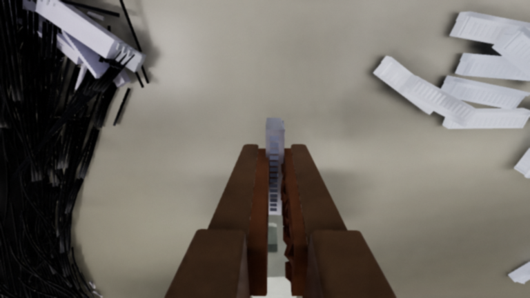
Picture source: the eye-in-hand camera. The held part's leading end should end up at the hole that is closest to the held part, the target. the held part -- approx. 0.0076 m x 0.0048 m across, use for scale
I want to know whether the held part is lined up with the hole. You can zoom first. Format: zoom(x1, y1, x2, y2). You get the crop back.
zoom(210, 90, 380, 260)
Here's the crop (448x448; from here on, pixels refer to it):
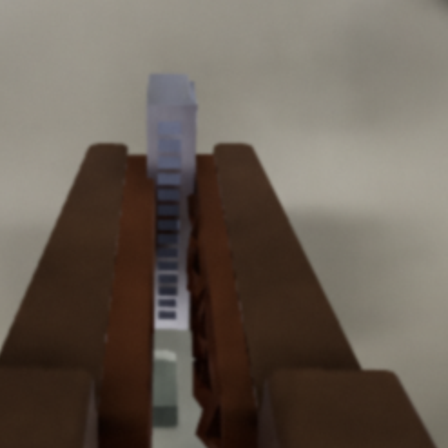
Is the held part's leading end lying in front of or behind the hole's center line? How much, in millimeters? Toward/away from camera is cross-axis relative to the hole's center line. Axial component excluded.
Behind, 0.8 mm
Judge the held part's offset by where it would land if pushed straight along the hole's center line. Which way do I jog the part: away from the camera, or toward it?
toward
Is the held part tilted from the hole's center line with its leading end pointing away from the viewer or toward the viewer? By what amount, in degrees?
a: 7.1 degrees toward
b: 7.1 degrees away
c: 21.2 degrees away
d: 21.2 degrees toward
a
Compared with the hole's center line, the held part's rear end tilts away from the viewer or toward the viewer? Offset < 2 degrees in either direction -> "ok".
Away
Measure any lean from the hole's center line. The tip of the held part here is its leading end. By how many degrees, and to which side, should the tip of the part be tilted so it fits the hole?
9.0° to the right
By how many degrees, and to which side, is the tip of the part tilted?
9.0° to the left
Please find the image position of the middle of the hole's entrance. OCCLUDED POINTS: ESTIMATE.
[147, 387]
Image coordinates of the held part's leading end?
[168, 306]
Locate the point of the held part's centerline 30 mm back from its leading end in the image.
[171, 96]
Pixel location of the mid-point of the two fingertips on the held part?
[169, 198]
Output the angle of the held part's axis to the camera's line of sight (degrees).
42.1 degrees
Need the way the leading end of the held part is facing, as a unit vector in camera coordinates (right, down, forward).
[0.01, 0.83, 0.55]
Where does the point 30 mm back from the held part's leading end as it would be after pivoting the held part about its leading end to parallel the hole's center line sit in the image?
[131, 125]
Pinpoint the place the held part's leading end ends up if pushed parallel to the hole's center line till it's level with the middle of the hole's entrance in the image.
[182, 372]
